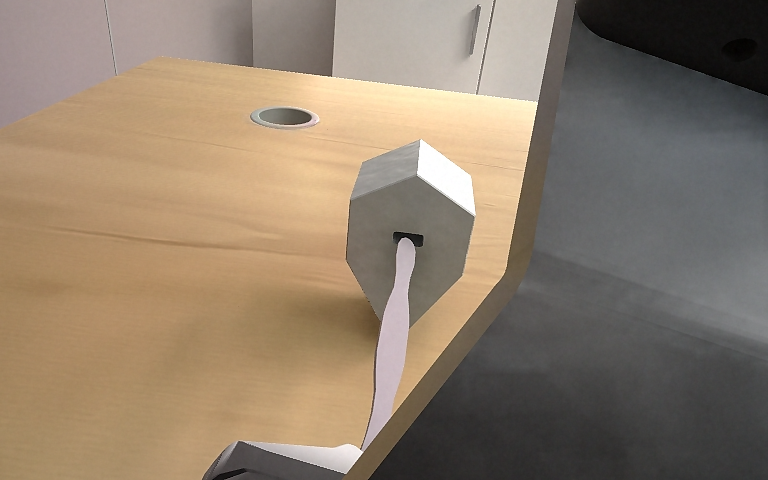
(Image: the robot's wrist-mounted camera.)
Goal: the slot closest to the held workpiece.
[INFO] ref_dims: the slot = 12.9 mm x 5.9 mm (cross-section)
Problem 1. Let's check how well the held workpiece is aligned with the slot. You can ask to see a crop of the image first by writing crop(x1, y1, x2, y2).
crop(370, 200, 480, 310)
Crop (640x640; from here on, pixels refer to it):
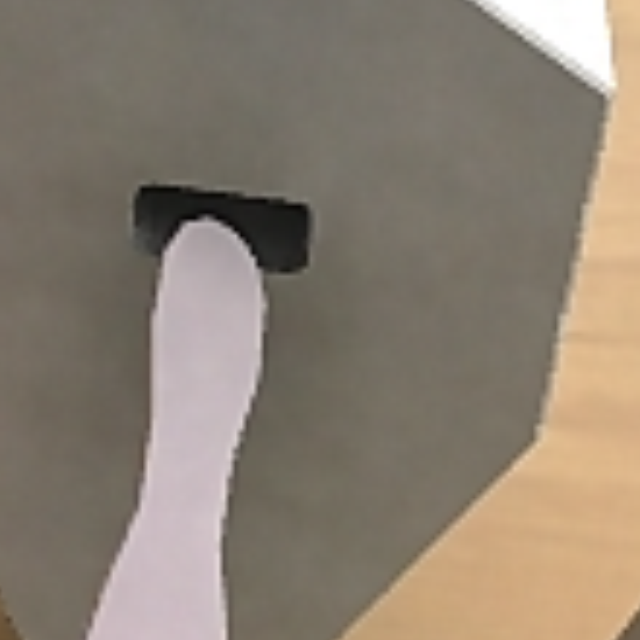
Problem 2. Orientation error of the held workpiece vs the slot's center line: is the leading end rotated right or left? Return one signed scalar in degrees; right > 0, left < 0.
1
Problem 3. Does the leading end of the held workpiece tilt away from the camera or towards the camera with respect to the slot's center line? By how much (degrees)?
Towards, 2°
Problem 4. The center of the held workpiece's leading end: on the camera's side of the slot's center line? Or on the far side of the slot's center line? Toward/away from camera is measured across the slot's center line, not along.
Camera's side
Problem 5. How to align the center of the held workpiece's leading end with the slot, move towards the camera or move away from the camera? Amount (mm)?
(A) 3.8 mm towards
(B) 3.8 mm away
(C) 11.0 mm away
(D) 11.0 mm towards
B
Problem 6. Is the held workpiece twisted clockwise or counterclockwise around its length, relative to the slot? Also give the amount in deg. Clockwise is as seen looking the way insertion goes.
Clockwise, 23°
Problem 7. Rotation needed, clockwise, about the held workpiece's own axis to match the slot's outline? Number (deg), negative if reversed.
-23
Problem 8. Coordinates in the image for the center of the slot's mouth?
(221, 228)
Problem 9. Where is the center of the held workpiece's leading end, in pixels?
(222, 227)
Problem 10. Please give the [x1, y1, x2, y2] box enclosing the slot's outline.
[126, 180, 317, 276]
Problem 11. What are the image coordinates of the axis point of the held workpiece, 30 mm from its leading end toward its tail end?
(181, 488)
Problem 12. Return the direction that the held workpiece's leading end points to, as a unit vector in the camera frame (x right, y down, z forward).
[0.12, -0.52, 0.84]
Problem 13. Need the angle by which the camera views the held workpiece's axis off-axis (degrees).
32°
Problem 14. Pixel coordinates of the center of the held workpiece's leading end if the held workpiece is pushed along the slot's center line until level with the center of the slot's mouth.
(227, 181)
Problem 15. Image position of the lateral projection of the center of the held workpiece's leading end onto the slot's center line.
(216, 275)
